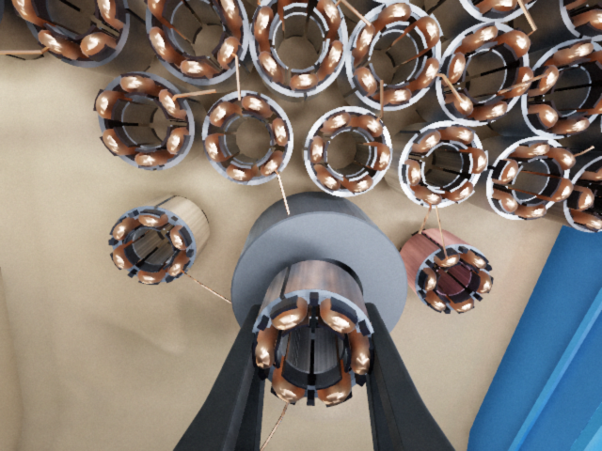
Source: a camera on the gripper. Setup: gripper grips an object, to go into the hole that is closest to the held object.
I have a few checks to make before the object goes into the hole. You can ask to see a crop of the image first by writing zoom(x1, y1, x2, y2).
zoom(140, 151, 440, 451)
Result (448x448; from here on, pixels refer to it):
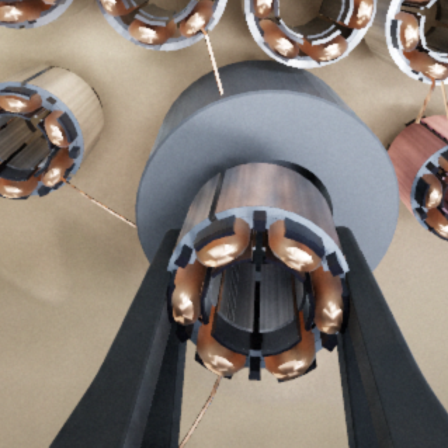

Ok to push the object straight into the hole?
Not yet. Tilt the object's rear end 5° to the right and 5° further from the camera, pivoting on its leading end. Shift the object 3 mm to the right and 7 mm further from the camera. Then guide it straight in.
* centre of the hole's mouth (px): (268, 218)
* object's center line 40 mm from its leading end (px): (256, 335)
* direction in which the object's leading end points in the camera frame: [0.06, -0.24, 0.97]
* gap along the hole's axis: 12 mm
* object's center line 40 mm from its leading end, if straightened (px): (279, 350)
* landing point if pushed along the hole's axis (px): (256, 199)
